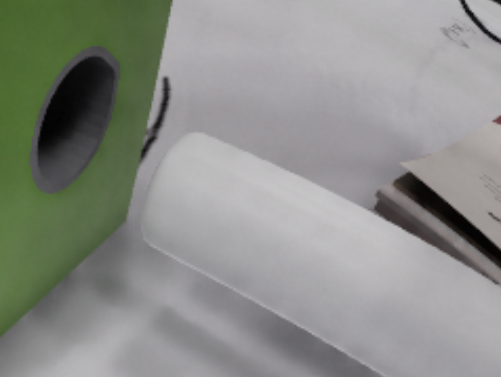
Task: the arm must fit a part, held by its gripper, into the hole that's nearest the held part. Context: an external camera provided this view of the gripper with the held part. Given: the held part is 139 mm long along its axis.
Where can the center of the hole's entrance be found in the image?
(79, 119)
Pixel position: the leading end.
(168, 185)
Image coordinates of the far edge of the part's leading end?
(185, 192)
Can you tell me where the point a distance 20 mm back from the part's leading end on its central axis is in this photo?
(300, 251)
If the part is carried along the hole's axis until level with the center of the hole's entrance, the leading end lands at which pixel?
(96, 153)
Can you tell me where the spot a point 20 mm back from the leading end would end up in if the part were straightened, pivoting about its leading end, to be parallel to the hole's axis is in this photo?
(301, 252)
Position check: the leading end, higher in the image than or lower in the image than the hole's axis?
lower
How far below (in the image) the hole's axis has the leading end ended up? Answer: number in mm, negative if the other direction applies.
3.4
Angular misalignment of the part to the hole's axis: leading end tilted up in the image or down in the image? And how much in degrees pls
0 degrees
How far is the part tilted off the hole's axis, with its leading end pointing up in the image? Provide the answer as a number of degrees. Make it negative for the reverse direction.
0
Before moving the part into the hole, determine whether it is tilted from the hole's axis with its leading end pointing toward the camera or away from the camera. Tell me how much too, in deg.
away, 5 degrees
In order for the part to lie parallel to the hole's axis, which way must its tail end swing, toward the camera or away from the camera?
away
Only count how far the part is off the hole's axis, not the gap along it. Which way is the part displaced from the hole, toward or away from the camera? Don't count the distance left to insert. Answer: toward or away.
away
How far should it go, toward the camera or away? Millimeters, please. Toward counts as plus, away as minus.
+9.7 mm
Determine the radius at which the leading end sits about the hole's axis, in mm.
10.3 mm
